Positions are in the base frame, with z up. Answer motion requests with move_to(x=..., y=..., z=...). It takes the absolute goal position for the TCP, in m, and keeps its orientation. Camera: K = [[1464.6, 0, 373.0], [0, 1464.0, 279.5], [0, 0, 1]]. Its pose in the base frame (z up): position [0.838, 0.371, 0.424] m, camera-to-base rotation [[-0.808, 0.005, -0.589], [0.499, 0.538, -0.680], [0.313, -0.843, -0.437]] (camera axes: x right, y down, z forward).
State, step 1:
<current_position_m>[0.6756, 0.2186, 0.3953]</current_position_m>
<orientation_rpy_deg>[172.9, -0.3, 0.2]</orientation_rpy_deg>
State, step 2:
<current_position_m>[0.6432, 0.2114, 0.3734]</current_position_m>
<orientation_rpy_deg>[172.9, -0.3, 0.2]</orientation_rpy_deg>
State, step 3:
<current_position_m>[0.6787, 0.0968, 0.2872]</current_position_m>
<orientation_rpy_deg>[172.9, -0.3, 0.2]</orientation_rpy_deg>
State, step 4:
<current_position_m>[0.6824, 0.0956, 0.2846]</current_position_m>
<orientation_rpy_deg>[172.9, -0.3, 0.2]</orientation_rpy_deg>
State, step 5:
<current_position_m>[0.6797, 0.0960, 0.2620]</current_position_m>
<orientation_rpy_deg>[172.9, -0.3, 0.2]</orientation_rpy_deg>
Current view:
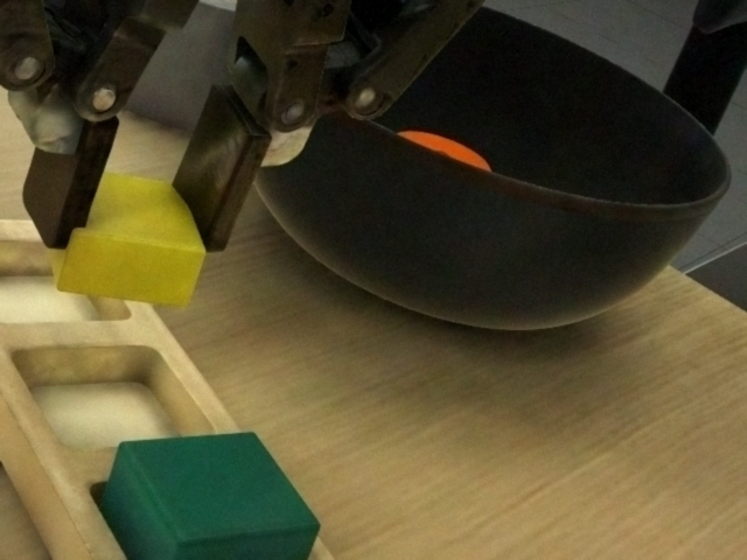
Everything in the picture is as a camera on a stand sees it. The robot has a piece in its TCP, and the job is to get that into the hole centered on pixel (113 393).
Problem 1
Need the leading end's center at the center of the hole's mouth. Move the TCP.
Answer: move_to(x=0.6819, y=0.1163, z=0.2384)
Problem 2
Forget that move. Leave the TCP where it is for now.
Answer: move_to(x=0.6797, y=0.0960, z=0.2620)
